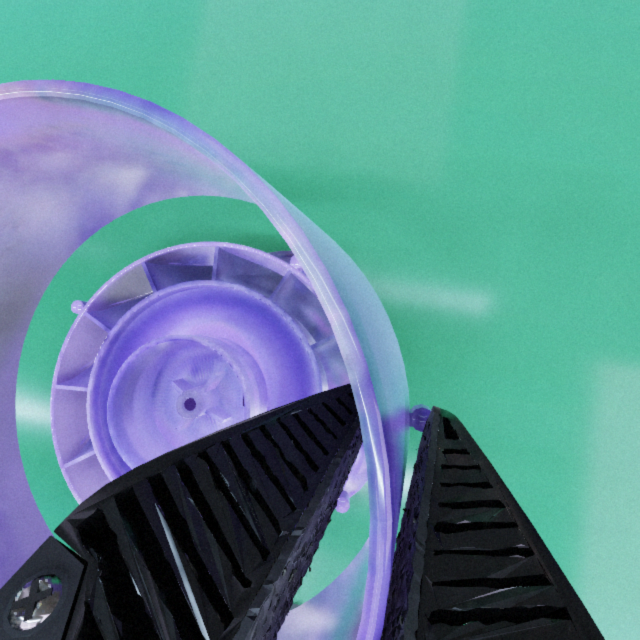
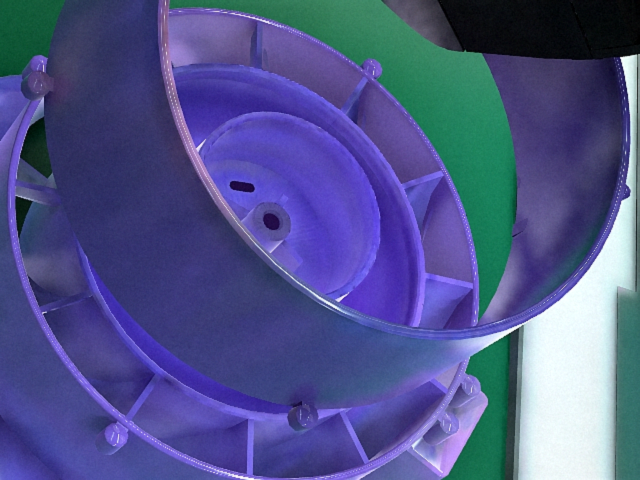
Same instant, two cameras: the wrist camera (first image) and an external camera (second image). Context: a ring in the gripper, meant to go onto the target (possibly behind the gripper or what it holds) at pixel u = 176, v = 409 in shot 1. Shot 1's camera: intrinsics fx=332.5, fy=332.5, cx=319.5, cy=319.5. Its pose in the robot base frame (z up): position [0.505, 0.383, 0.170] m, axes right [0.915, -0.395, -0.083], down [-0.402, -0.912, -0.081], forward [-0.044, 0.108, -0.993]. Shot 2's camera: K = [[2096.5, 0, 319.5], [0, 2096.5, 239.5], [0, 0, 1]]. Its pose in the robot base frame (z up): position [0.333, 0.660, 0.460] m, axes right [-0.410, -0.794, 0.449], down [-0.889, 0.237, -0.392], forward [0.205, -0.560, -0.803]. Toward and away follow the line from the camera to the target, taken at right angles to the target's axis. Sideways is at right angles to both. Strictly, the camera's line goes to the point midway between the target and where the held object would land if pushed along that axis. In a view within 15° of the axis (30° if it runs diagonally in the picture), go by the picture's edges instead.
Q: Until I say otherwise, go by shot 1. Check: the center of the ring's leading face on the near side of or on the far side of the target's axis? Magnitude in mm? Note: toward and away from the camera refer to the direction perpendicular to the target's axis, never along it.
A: 10.3 mm to the near side

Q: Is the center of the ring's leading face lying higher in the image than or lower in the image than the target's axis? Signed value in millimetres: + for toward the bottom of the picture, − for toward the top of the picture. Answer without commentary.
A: -0.5

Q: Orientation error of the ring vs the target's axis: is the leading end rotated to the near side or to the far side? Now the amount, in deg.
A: 7° to the near side

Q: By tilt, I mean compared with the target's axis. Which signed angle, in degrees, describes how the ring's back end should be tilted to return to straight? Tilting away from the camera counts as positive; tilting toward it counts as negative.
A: -7°
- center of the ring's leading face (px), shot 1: (183, 405)
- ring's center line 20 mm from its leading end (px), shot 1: (130, 423)
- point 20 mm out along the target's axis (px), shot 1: (138, 422)
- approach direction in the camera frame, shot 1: [0.08, 0.08, 0.99]
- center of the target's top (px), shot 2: (288, 205)
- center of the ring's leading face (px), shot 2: (298, 141)
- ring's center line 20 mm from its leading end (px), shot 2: (341, 113)
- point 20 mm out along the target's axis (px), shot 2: (326, 170)
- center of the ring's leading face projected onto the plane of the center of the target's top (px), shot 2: (271, 167)
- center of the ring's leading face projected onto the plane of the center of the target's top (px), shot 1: (204, 397)
